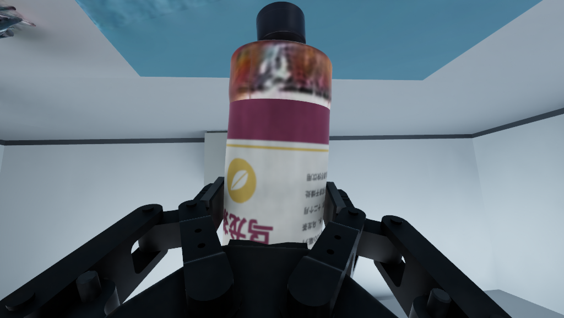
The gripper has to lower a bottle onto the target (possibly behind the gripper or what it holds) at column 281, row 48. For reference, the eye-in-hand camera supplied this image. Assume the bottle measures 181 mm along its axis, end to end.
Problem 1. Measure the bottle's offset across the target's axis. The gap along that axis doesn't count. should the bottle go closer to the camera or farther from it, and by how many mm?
closer to the camera, 3.0 mm

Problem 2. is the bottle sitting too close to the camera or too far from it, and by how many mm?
too far from the camera, 3.0 mm

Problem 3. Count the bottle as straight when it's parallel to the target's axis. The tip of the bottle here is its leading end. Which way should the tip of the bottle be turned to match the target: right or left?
Left

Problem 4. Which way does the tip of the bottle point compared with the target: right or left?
Right

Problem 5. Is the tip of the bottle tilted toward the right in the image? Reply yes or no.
yes

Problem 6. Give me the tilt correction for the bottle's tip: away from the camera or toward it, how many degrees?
Away from the camera, 12°
